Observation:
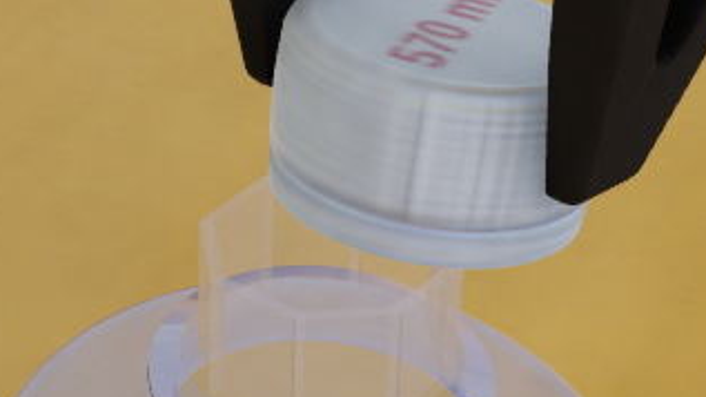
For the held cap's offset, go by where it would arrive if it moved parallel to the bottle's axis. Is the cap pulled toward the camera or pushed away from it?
pulled
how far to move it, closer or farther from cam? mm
farther, 2 mm
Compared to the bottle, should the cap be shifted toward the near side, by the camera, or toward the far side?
Toward the far side, 2 mm.
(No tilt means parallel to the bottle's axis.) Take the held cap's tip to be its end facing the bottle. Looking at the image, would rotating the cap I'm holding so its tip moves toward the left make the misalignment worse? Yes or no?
Yes
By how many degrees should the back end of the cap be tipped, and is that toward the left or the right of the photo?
6°, toward the left.
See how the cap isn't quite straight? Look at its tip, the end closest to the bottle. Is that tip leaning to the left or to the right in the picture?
Left
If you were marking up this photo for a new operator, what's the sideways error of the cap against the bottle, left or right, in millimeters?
Right, 9 mm
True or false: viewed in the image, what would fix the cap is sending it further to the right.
False
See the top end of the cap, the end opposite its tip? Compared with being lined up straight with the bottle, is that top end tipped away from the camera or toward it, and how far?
Away from the camera, 10 degrees.
